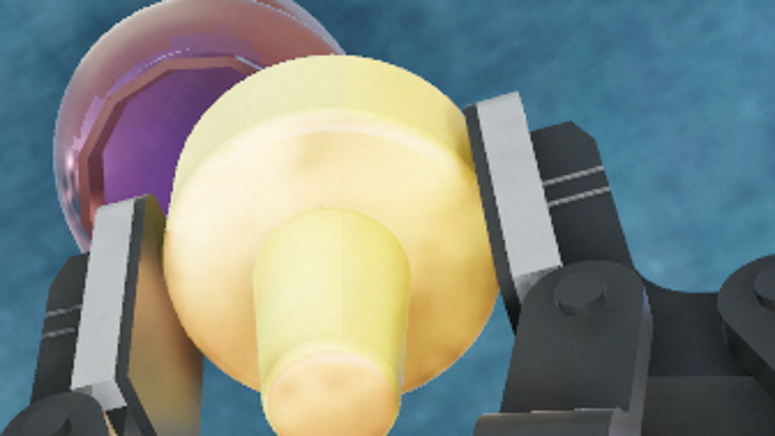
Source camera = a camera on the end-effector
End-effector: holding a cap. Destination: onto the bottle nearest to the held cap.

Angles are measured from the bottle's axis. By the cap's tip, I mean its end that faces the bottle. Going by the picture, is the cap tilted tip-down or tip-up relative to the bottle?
tip-up
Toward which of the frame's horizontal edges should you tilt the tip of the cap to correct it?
Toward the bottom edge
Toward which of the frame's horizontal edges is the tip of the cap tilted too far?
Toward the top edge
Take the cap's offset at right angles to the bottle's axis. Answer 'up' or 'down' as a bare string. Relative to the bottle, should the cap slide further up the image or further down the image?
up
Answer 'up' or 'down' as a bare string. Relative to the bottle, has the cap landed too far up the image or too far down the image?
down
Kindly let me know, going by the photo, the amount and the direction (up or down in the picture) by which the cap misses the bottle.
Down, 0.7 mm
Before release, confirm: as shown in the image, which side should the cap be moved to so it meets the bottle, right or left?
Left
